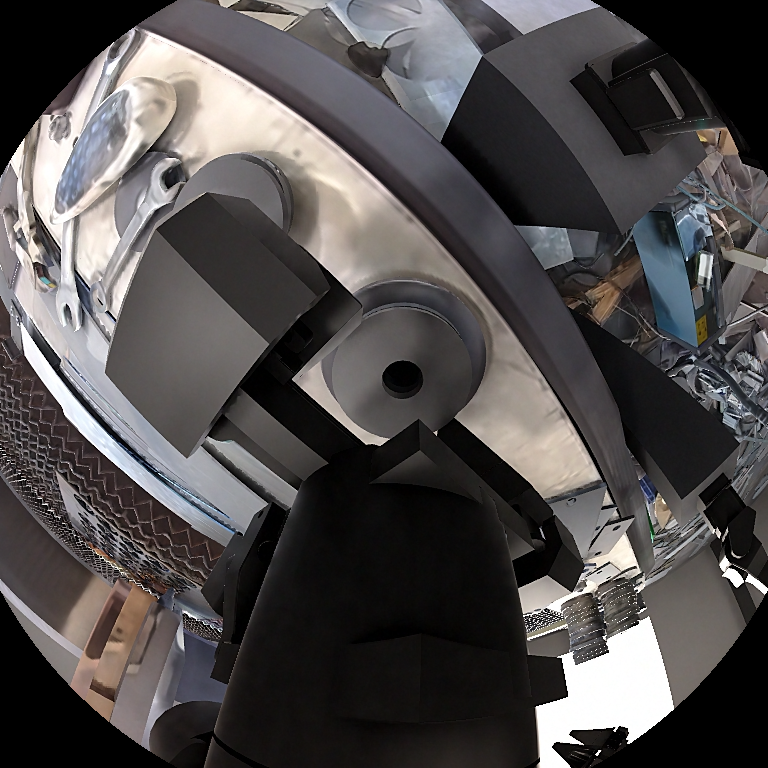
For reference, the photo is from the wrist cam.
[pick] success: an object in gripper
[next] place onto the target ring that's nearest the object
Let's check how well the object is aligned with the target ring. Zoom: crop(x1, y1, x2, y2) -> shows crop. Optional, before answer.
crop(220, 230, 480, 490)
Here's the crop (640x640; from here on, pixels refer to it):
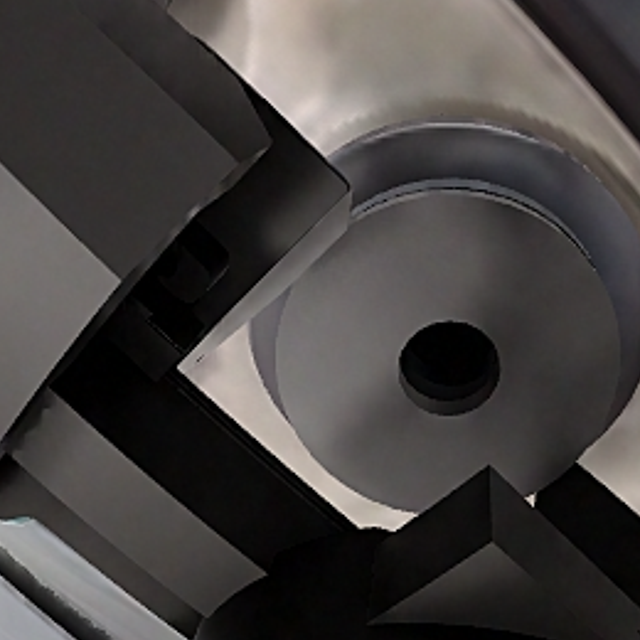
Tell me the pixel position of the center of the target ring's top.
(450, 344)
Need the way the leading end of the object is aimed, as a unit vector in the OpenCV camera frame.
[0.02, -0.40, 0.92]
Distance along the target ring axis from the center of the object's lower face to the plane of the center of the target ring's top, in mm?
6.7 mm
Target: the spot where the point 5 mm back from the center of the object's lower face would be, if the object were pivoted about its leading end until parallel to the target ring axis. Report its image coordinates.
(448, 367)
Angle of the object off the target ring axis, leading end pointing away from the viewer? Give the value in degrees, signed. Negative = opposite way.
6
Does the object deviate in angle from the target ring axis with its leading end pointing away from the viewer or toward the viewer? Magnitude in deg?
6° away
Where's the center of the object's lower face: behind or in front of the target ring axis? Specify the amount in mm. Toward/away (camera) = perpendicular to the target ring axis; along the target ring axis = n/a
0.4 mm in front
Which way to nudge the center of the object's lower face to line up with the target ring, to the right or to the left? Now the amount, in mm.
0.5 mm right
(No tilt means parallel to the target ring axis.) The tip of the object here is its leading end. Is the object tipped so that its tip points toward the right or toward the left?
Its tip points toward the left.
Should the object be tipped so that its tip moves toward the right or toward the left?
Its tip should move toward the right.
